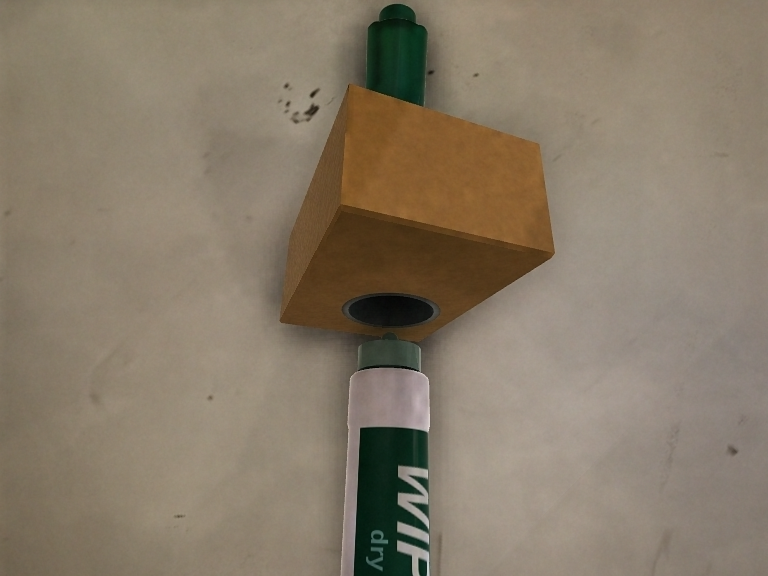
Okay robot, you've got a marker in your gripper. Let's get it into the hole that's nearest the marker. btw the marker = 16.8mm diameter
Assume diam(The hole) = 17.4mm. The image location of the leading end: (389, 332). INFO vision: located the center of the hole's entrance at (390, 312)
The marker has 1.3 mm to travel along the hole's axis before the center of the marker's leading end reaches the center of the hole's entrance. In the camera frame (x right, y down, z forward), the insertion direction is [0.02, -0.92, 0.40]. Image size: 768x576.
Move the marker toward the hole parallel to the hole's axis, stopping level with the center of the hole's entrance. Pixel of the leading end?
(389, 326)
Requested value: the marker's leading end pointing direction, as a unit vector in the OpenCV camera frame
[0.02, -0.91, 0.42]
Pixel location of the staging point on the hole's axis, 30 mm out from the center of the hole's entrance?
(388, 470)
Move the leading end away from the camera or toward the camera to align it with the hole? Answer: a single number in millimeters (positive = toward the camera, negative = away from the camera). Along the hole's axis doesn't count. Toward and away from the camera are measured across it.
9.3
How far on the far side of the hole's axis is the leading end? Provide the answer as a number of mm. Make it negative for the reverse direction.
9.3
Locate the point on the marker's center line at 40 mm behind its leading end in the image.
(385, 537)
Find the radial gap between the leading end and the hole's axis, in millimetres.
9.4 mm
